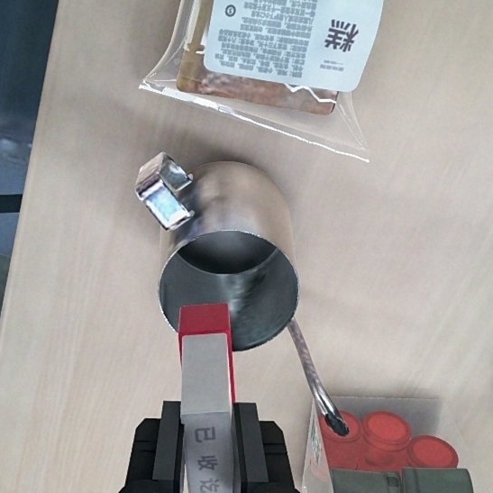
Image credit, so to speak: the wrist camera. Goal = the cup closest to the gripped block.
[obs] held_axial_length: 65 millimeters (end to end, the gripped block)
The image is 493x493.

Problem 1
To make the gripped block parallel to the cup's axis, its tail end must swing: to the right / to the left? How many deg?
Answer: 0.9° left

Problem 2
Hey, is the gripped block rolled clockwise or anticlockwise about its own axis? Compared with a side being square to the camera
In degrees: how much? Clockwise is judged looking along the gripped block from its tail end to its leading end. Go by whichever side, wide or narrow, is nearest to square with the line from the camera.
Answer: 3.4° anticlockwise

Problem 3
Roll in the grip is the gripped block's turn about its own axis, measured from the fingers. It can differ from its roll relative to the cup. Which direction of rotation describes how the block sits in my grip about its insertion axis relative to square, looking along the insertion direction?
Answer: Counterclockwise

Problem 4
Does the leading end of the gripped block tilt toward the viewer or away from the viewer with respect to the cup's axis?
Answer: Away

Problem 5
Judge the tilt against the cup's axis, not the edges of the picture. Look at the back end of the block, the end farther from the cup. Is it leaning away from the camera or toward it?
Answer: Toward it

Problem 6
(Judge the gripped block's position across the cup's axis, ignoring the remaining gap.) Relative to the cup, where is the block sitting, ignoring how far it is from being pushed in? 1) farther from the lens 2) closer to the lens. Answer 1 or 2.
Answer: 2

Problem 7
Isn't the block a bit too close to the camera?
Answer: Yes
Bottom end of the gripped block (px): (207, 350)
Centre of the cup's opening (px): (228, 294)
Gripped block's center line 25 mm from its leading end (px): (208, 386)
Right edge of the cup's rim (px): (298, 293)
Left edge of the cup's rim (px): (159, 295)
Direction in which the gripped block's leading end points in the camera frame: [0.00, -0.31, 0.95]
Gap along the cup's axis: 47.9 mm
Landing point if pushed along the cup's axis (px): (208, 286)
